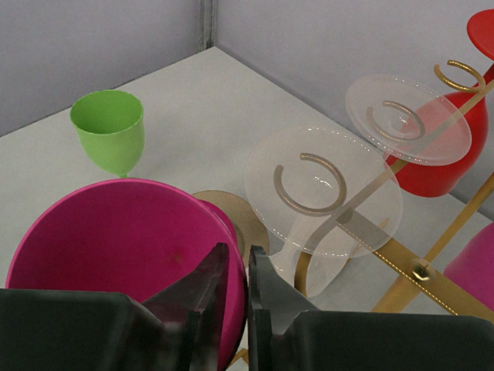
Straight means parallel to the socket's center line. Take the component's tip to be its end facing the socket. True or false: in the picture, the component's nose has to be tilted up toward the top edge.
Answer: False

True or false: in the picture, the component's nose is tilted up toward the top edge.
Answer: True

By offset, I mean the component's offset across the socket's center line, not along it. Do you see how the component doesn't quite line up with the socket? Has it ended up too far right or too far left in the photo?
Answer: It's ended up too far left.

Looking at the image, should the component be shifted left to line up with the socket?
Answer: No

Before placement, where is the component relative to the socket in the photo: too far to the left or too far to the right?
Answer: It's too far to the left.

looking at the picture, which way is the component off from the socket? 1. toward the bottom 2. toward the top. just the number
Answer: 2

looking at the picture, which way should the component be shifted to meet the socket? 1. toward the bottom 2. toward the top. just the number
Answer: 1
